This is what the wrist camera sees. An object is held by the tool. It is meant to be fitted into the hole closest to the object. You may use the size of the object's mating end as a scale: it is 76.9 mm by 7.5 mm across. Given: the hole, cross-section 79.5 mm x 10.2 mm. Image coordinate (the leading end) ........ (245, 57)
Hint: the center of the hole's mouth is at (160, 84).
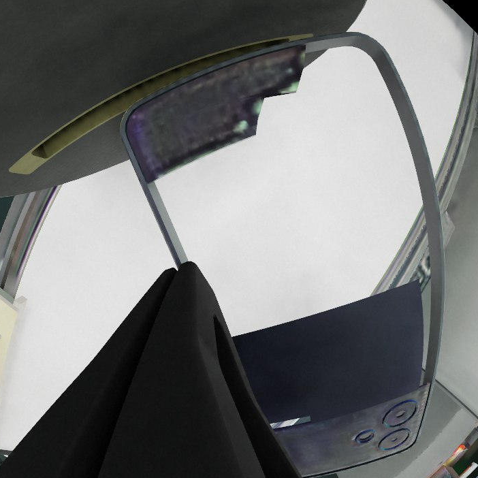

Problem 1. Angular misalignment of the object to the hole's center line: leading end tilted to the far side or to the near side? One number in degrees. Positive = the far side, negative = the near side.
1
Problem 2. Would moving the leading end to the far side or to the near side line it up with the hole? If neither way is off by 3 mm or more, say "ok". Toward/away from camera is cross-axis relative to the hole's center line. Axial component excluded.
ok
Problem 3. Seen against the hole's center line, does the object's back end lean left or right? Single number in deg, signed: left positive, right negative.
3
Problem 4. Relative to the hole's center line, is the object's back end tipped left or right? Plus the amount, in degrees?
3° left
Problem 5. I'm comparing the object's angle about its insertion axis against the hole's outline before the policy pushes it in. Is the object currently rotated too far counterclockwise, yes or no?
Yes.
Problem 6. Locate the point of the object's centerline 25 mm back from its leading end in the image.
(286, 139)
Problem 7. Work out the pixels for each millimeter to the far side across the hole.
1.7
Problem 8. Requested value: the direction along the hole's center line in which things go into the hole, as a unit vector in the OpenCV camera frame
[-0.43, -0.86, -0.27]
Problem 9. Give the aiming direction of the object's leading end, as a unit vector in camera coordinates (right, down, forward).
[-0.38, -0.88, -0.27]
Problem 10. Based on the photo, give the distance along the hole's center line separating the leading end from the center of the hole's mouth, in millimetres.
4
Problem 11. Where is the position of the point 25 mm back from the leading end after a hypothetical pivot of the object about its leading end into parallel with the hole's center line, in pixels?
(291, 138)
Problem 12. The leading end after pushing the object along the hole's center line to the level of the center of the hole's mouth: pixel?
(237, 45)
